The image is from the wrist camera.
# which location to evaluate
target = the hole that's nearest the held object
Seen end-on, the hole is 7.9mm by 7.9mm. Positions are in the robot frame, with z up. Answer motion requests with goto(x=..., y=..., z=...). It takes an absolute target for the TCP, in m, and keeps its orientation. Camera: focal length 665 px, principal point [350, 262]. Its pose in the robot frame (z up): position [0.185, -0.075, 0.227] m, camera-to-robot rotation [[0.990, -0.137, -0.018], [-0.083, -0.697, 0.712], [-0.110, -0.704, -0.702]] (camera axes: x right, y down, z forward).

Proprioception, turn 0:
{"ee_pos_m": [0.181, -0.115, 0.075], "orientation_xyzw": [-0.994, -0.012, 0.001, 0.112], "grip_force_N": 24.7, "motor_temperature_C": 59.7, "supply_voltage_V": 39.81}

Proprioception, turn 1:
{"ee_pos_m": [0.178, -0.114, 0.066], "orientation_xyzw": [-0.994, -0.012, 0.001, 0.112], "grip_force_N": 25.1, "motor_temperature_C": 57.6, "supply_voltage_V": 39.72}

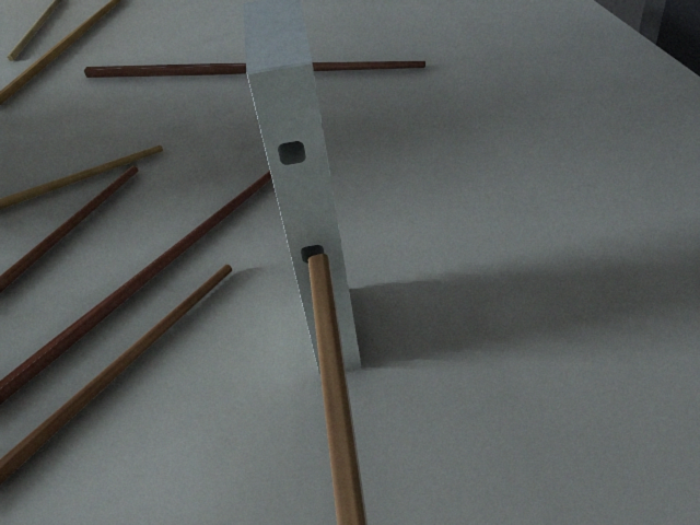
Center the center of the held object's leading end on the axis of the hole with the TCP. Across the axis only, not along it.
goto(x=0.176, y=-0.114, z=0.063)
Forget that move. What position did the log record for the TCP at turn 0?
[0.181, -0.115, 0.075]
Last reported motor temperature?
57.6 C
